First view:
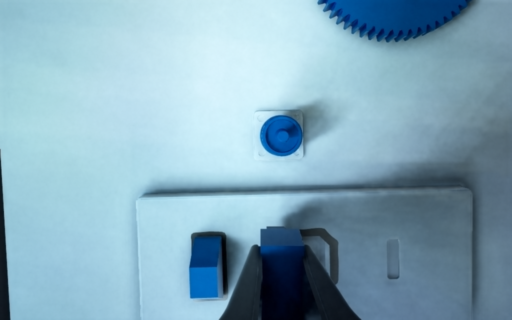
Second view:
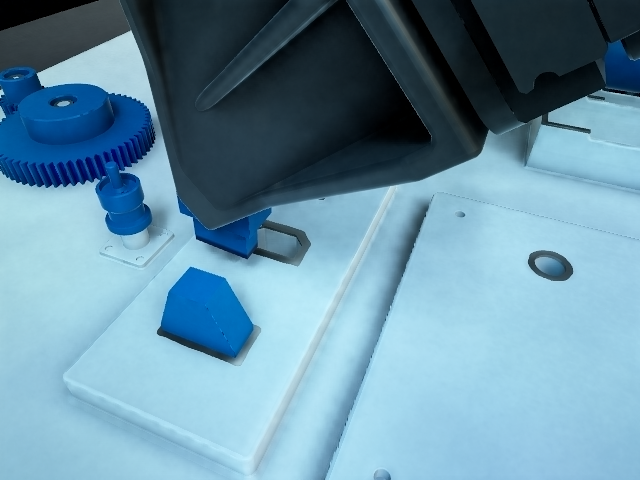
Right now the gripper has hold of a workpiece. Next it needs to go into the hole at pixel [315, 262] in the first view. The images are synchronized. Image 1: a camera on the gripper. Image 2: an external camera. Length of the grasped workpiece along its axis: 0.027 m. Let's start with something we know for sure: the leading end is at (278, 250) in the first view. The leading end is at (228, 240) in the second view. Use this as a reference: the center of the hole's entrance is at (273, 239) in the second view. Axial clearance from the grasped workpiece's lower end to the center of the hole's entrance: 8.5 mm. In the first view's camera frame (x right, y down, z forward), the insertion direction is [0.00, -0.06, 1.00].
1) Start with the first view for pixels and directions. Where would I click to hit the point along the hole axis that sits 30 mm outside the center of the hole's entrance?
(330, 292)

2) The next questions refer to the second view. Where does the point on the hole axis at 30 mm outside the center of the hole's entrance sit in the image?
(267, 156)

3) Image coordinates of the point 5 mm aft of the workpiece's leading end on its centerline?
(227, 227)

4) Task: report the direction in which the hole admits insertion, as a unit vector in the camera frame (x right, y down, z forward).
[-0.02, 0.74, 0.67]

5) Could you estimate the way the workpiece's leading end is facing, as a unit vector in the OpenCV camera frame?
[-0.08, 0.71, 0.70]

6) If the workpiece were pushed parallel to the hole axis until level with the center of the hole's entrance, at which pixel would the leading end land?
(232, 262)

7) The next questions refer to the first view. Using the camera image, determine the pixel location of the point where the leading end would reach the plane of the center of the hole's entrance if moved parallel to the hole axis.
(277, 244)

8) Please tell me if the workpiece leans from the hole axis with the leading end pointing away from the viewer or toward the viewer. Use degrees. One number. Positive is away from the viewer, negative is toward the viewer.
-4

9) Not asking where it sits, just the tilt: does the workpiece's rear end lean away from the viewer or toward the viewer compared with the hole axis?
Away

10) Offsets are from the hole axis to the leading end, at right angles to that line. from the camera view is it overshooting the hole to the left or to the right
to the left

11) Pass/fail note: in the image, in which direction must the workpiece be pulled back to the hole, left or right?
Right

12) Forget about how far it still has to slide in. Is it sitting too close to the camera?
Yes

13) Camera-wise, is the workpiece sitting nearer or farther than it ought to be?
nearer

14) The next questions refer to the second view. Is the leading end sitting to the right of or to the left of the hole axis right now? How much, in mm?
13 mm left

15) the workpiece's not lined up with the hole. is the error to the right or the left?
to the left
